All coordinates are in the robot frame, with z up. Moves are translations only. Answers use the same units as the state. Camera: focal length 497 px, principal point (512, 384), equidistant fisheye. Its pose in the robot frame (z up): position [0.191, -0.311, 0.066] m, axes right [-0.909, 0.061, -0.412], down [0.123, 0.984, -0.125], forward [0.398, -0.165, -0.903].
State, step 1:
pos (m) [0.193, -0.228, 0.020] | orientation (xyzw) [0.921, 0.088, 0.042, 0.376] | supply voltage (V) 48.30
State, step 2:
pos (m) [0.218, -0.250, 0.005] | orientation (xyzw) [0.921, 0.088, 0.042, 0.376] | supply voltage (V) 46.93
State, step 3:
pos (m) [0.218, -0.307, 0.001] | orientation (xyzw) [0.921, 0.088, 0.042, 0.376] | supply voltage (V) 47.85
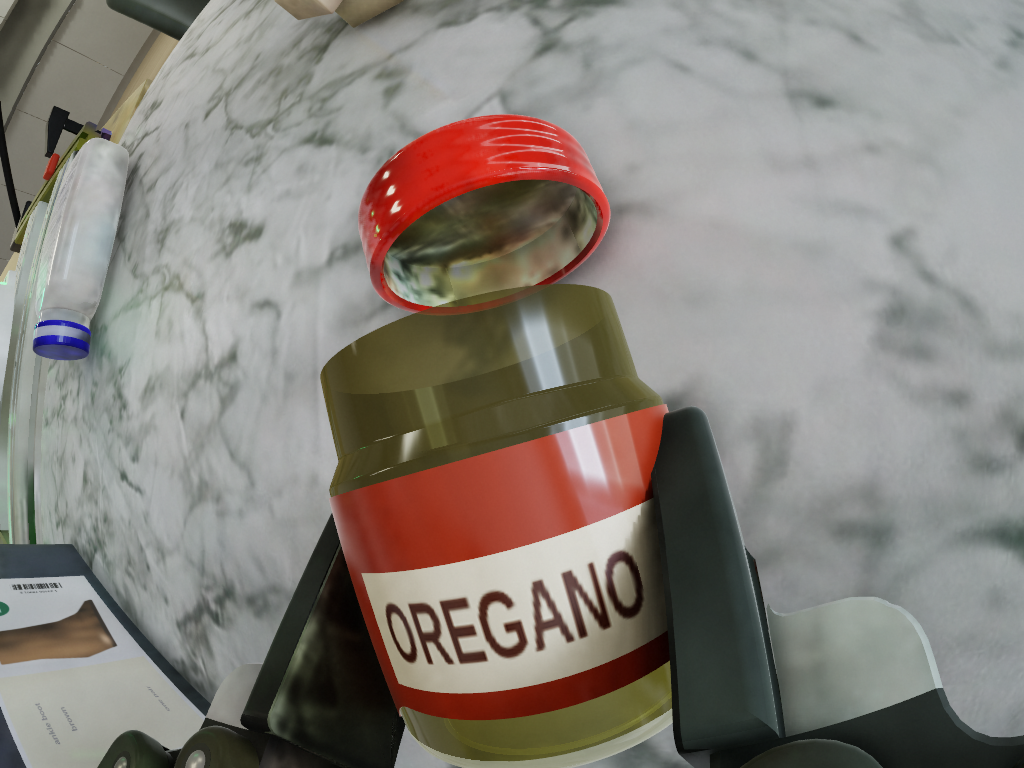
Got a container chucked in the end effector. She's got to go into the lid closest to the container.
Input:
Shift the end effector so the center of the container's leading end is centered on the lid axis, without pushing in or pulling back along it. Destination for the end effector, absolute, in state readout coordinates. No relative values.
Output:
[0.215, -0.308, -0.015]
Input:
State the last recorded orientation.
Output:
[0.921, 0.088, 0.042, 0.376]
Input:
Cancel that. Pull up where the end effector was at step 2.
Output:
[0.218, -0.250, 0.005]
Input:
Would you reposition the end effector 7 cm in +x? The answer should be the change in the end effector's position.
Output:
[0.070, 0.000, 0.000]
